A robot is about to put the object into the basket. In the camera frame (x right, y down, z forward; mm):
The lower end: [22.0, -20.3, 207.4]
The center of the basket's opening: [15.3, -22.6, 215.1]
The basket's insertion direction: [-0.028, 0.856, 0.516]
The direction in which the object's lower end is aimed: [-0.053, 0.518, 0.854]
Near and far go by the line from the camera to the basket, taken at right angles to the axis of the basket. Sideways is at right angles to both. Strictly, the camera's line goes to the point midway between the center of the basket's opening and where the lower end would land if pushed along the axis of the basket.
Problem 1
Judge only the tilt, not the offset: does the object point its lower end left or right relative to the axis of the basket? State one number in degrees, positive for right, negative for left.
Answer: -5

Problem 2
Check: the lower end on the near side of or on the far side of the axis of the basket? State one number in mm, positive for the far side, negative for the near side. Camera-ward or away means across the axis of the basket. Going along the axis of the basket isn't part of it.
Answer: -7.1

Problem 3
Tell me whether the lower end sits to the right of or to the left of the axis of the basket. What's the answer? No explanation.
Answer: right

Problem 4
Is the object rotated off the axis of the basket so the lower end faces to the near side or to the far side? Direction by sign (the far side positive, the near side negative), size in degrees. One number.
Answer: 27
